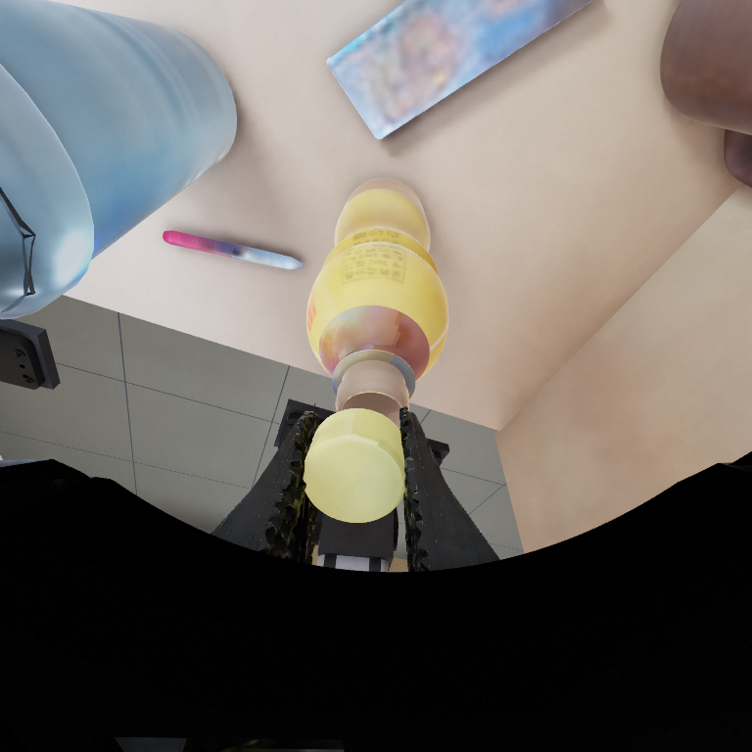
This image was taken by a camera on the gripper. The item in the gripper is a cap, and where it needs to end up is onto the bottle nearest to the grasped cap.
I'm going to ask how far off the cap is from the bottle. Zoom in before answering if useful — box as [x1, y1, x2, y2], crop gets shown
[270, 360, 440, 530]
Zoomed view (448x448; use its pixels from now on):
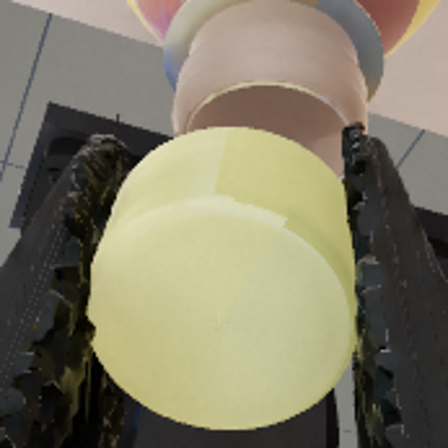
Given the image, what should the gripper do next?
Swing the cap's back end 3° right and 21° farther from the camera, pivoting on its leading end. Move the cap 3.3 mm right. Then slide it straight on.
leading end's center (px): (235, 238)
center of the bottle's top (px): (268, 143)
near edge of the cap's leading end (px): (246, 126)
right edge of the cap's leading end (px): (361, 251)
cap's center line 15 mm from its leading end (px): (221, 314)
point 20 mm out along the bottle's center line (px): (261, 266)
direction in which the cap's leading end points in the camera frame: [0.06, -0.35, 0.93]
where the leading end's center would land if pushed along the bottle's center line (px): (244, 137)
